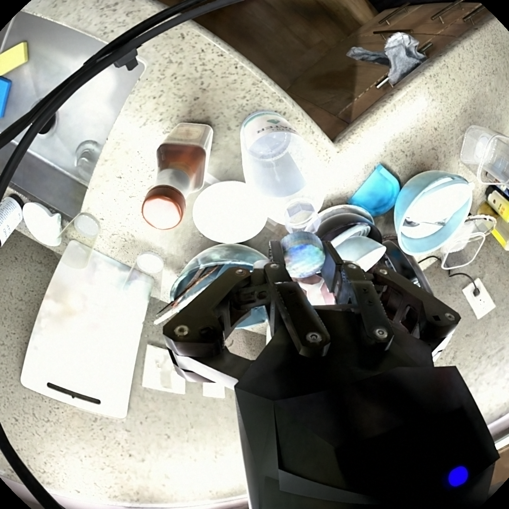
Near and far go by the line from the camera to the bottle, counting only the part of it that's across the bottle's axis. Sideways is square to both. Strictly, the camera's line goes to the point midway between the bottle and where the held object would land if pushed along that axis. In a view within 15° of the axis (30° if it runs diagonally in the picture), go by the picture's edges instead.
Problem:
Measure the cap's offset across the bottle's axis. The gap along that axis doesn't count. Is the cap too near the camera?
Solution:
No
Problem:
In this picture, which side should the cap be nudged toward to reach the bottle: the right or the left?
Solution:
It should be nudged toward the right.
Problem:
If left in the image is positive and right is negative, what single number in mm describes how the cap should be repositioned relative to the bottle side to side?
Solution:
-8.8 mm
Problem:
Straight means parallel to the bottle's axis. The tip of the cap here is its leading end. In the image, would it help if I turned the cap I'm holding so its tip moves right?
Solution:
No
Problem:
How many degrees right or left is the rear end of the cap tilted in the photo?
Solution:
4° left.
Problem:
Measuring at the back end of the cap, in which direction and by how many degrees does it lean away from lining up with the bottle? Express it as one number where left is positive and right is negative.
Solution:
+4°
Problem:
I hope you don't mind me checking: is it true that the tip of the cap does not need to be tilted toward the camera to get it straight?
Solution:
No
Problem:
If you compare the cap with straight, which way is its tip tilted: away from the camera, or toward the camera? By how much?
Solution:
Away from the camera, 6 degrees
